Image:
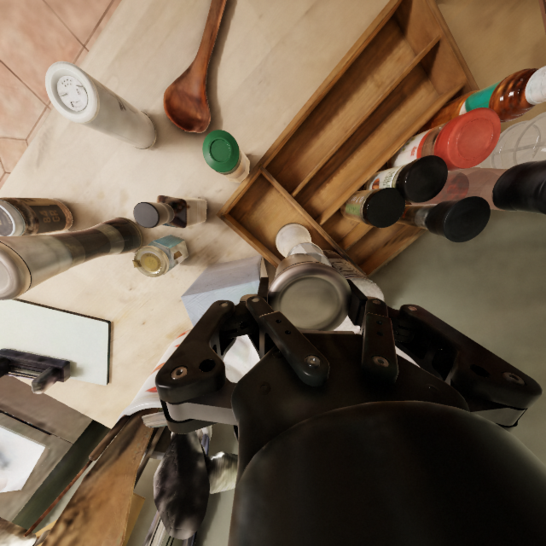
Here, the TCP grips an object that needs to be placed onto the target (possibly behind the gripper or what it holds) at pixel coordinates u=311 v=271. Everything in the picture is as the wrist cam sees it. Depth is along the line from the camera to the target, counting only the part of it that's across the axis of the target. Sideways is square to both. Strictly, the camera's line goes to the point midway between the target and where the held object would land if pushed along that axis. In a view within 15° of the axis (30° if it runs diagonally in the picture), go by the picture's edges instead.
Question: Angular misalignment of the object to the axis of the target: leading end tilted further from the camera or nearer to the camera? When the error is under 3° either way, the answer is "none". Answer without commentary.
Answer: none
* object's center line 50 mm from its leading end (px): [307, 298]
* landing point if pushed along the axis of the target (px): [298, 274]
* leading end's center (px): [298, 275]
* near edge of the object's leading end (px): [288, 255]
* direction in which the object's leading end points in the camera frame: [0.00, -0.35, 0.94]

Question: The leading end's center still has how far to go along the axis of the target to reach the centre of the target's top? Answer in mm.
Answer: Hard to tell at this size: roughly 0 to 11 mm. A closer look would settle it.
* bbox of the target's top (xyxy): [291, 252, 331, 289]
